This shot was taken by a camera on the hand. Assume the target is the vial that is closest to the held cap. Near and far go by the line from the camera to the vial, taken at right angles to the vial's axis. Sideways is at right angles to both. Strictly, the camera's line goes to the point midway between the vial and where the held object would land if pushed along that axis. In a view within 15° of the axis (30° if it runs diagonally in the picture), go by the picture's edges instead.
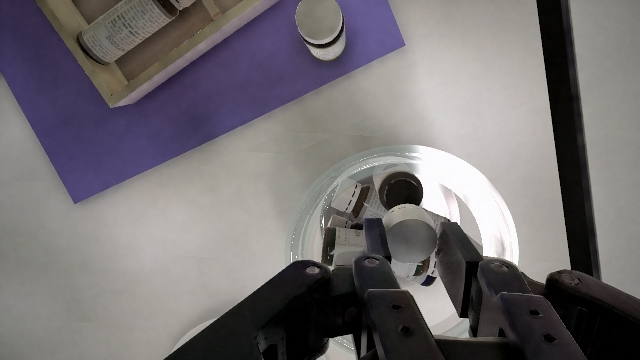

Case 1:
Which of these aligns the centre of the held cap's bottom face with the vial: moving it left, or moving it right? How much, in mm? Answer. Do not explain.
4.7 mm right
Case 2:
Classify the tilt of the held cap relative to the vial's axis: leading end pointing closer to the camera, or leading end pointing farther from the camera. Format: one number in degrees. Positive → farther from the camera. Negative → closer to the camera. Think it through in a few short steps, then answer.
If it were straight, the held cap would be seen about 19° from end-on
It's seen about 31° from end-on
Its rear end leans 31 - 19 = 12° farther from the camera, so its leading end points closer to the camera
=> -12
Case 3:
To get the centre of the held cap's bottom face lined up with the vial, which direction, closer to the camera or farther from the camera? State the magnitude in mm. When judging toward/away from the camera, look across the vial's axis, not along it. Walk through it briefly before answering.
Leading end at [405, 225], vial at [403, 197]
Gap along the axis ≈ 35.5 mm
Pushed straight on, it lands at [396, 204]
Its miss has a component of 3.4 px farther from the camera
Scale that way ≈ 1.89 px/mm
Offset = 3.4 / 1.89 = 1.8 mm
=> 1.8 mm closer
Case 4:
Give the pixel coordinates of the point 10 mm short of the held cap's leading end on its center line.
[409, 237]
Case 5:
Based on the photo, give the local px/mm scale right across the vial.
2.0
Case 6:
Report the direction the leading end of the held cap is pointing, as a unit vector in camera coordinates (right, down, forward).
[0.06, -0.40, 0.92]
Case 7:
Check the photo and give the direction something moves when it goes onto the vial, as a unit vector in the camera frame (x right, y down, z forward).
[0.07, -0.19, 0.98]
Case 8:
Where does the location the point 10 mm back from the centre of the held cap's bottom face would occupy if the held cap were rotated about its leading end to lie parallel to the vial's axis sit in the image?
[409, 232]
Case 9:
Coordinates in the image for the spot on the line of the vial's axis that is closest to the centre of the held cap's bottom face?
[414, 216]
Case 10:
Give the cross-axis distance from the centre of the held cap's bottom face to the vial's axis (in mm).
5.0
